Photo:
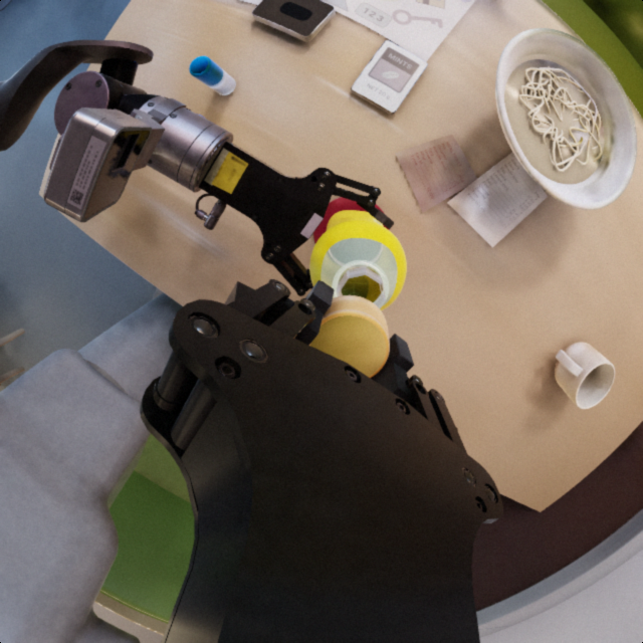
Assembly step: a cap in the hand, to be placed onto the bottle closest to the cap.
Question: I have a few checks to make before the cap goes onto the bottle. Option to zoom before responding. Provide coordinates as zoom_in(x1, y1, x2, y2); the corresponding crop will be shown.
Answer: zoom_in(270, 250, 420, 400)
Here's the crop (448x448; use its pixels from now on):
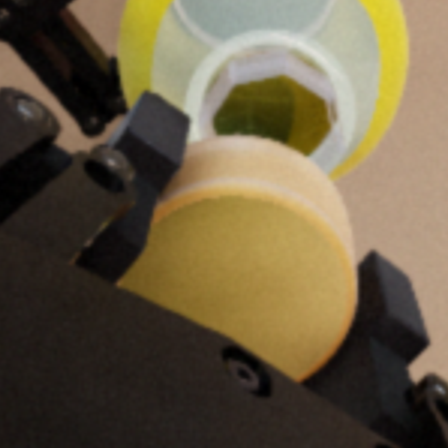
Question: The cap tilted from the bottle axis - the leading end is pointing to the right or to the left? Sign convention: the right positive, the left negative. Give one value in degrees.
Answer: +1
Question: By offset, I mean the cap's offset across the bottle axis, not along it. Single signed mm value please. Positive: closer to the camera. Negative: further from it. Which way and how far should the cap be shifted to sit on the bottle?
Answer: 2.2
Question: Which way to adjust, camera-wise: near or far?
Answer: Near.
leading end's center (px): (235, 242)
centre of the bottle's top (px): (272, 138)
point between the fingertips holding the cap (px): (240, 247)
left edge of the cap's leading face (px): (121, 247)
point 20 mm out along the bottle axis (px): (276, 180)
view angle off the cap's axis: 26°
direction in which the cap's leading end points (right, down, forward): [0.09, -0.40, 0.91]
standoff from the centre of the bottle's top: 37.1 mm
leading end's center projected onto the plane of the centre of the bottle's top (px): (236, 152)
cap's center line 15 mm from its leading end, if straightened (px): (234, 294)
